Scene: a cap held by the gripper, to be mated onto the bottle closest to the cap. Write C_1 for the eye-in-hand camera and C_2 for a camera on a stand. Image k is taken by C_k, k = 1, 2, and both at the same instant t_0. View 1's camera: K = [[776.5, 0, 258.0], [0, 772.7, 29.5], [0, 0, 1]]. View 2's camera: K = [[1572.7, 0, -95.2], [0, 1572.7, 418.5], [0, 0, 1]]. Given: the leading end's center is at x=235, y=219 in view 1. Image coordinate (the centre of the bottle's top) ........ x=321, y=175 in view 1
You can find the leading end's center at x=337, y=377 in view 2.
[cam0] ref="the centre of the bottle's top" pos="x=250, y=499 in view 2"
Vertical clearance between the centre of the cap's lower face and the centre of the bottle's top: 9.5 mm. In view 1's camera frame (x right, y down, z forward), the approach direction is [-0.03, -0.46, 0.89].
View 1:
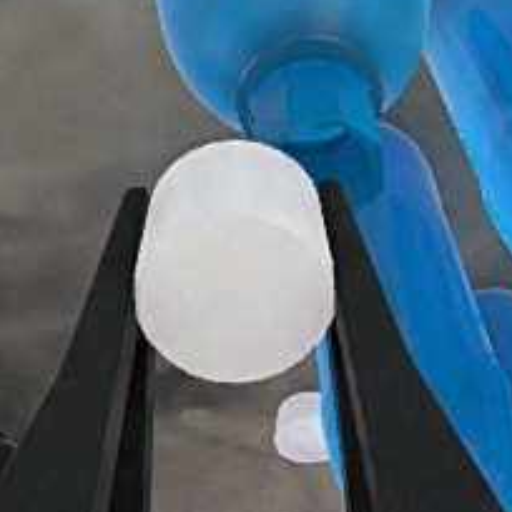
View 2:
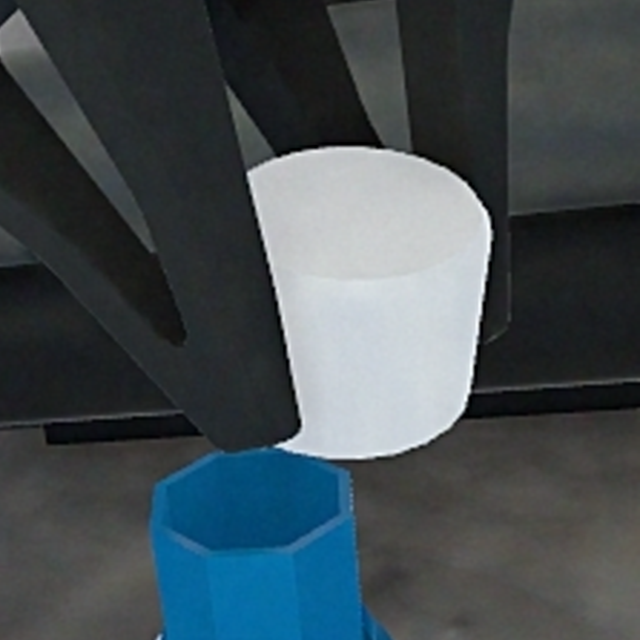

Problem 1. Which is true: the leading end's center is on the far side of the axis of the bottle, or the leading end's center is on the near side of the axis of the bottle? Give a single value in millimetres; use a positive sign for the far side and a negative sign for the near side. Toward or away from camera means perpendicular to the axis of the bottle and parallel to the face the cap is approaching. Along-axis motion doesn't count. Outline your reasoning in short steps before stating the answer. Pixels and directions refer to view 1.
View 1: leading end at x=235, y=219, bottle at x=321, y=175
View 2: leading end at x=337, y=377, bottle at x=250, y=499
Let g be the gap along the axis, d the offset away from view 1's camera, and s the offset to the right in view 1
s ≈ -16.2 mm
In view 1 it looks 5.6 mm out along the axis: 0.62 g + 0.78 d + 0.07 s = 5.6
In view 2 it looks 13.8 mm out along the axis: 0.84 g + 0.42 d - 0.33 s = 13.8
Solving: g = 9.5 mm, d = 1.1 mm
=> 1.1

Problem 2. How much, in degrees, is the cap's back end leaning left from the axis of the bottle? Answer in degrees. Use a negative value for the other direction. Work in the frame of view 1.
-1

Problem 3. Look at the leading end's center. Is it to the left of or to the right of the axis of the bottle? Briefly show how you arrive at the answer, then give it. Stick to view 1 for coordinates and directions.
Leading end at x=235, y=219, bottle at x=321, y=175
Gap along the axis ≈ 9.5 mm
Pushed straight on, it lands at x=235, y=185
Its miss has a component of 86.4 px left
Scale that way ≈ 5.34 px/mm
Offset = 86.4 / 5.34 = 16.2 mm
=> Left

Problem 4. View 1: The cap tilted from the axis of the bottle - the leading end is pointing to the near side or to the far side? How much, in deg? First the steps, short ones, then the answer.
If it were straight, the cap would be seen about 41° from end-on
It's seen about 30° from end-on
Its back end leans 41 - 30 = 11° to the near side, so its leading end points to the far side
=> 11° to the far side
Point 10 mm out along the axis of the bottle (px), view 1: x=326, y=210
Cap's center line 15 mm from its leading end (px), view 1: x=235, y=268
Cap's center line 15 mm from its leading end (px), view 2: x=344, y=275
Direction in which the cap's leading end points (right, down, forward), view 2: [0.11, 0.77, 0.62]
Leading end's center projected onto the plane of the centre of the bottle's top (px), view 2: x=343, y=443

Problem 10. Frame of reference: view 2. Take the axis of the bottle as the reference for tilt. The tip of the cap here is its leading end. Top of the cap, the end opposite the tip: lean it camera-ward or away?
Away

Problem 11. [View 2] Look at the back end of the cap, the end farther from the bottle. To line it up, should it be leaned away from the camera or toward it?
Away

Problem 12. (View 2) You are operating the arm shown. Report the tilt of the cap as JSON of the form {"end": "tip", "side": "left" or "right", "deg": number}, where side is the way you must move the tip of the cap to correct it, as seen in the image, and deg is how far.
{"end": "tip", "side": "right", "deg": 6}

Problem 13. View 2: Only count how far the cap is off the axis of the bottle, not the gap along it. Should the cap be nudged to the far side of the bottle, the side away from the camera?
No

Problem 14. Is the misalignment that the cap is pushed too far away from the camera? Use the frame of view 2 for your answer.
Yes
